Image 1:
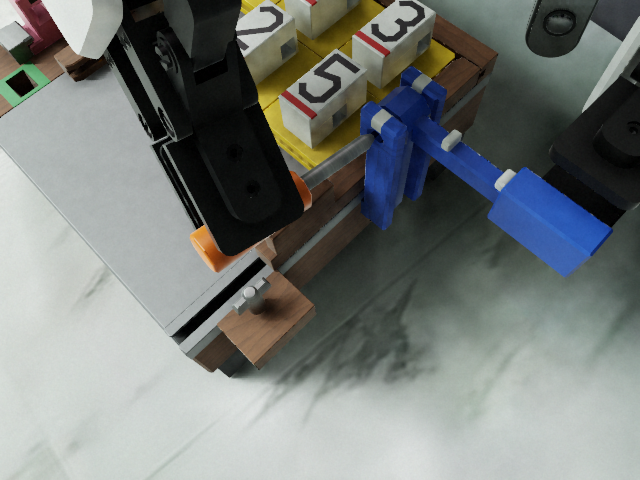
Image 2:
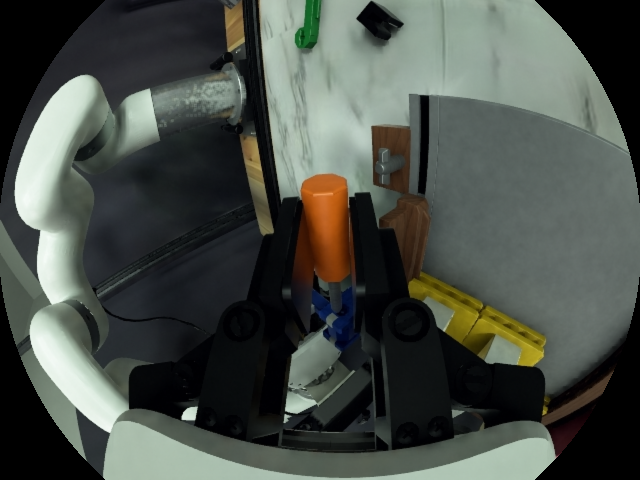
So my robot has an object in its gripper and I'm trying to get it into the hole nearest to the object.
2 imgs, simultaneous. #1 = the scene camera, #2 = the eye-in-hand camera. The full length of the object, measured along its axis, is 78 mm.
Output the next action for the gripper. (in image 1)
Swing the object's rear end 6° toward the bottom of the picture and 2° away from the viewer, pivoting on its leading end. Move the object 1.0 mm toward the bottom of the picture and 3.0 mm away from the viewer. Then slide it straight in.
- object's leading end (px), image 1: [372, 136]
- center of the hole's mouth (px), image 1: [375, 137]
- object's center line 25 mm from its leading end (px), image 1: [322, 171]
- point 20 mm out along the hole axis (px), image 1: [339, 169]
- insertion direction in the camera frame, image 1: [0.71, -0.66, 0.25]
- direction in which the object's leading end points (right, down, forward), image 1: [0.77, -0.57, 0.29]
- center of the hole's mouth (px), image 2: [341, 310]
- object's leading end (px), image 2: [336, 310]
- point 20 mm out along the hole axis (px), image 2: [339, 286]
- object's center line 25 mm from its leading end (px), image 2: [334, 284]
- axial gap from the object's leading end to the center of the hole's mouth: 2.1 mm
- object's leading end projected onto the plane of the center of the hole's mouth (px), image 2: [337, 312]
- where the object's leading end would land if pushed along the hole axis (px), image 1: [376, 133]
